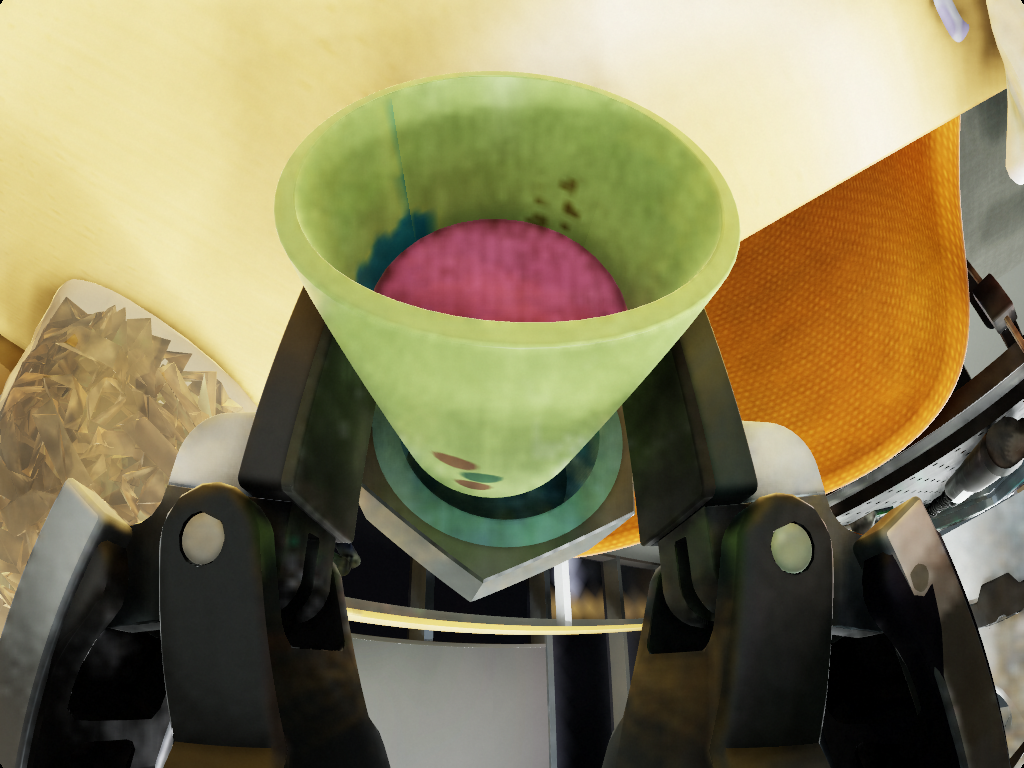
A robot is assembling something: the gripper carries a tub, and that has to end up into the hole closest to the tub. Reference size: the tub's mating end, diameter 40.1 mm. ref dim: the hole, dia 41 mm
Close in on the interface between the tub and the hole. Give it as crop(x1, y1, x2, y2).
crop(220, 180, 780, 740)
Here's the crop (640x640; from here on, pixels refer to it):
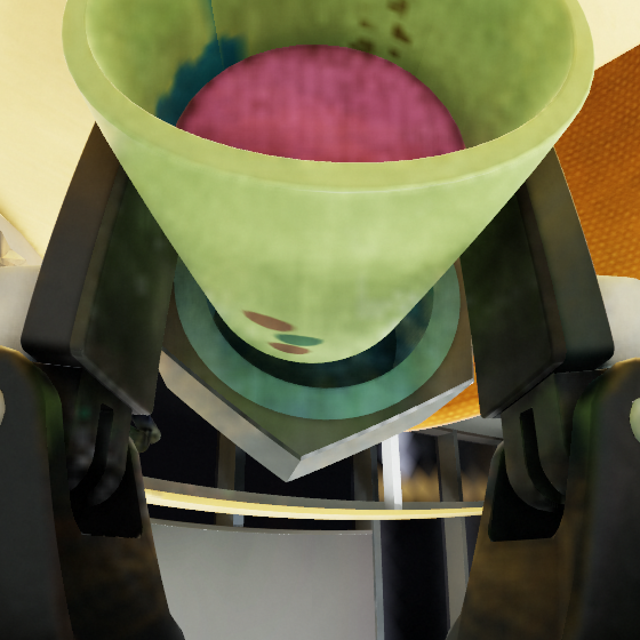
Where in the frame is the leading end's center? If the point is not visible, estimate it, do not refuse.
[311, 261]
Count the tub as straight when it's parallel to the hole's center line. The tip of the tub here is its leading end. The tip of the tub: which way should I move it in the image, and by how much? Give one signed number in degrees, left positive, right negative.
4°
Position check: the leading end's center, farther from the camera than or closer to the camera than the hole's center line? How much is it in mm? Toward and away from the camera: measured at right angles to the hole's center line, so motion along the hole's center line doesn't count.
0.5 mm farther
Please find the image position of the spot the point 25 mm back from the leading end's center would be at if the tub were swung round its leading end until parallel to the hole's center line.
[334, 161]
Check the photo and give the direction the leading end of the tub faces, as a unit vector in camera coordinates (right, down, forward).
[-0.07, 0.48, 0.87]
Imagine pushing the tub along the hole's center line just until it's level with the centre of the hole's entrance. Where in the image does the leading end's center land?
[309, 269]
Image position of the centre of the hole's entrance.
[321, 275]
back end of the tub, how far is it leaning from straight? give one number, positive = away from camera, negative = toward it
-7°
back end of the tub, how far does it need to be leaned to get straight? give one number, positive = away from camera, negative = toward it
+7°
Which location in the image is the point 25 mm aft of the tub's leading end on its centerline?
[317, 177]
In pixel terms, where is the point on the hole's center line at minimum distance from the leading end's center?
[324, 267]
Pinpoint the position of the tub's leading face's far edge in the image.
[332, 177]
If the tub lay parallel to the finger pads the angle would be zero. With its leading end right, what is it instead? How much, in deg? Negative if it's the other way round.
-2
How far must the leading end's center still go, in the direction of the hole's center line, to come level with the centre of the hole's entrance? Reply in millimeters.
2.7 mm
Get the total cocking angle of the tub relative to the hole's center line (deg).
8
